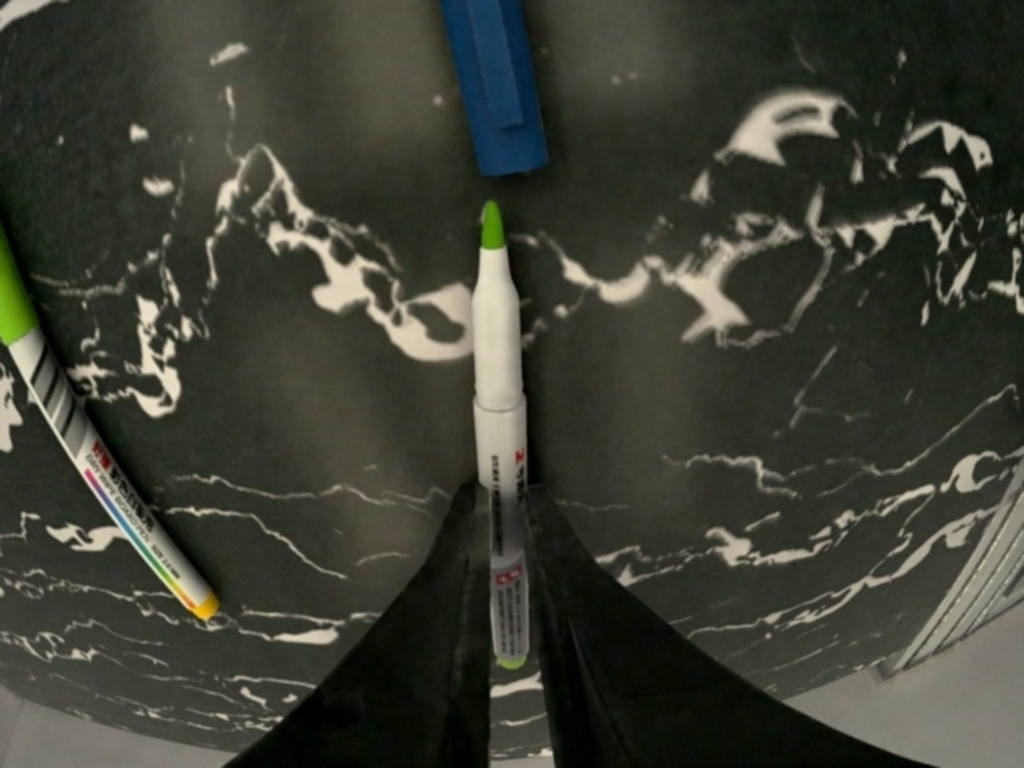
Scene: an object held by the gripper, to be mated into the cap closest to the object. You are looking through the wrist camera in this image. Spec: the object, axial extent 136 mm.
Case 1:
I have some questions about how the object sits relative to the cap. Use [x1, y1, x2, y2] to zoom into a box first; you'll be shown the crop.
[370, 130, 600, 360]
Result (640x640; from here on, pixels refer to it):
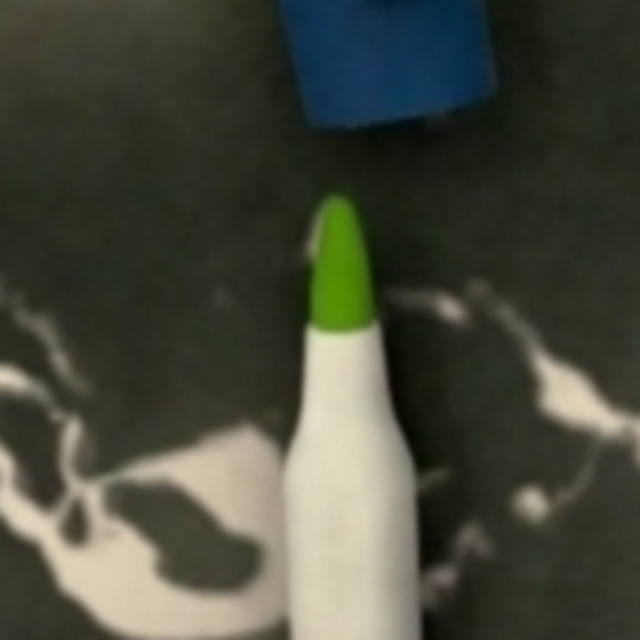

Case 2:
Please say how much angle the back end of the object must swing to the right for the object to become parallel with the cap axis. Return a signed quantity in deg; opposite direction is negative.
10

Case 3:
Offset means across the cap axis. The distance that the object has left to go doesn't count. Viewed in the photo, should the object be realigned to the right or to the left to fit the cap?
Right

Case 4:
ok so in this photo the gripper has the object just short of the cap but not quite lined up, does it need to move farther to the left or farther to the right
farther to the right
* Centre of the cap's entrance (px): [402, 105]
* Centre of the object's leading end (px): [338, 197]
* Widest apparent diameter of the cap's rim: 164 px
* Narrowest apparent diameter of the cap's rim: 21 px
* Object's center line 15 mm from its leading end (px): [347, 440]
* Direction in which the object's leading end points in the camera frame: [-0.02, -0.86, -0.52]
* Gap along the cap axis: 4.5 mm
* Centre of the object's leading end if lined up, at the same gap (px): [417, 180]
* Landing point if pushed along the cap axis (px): [322, 122]
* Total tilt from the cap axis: 10°
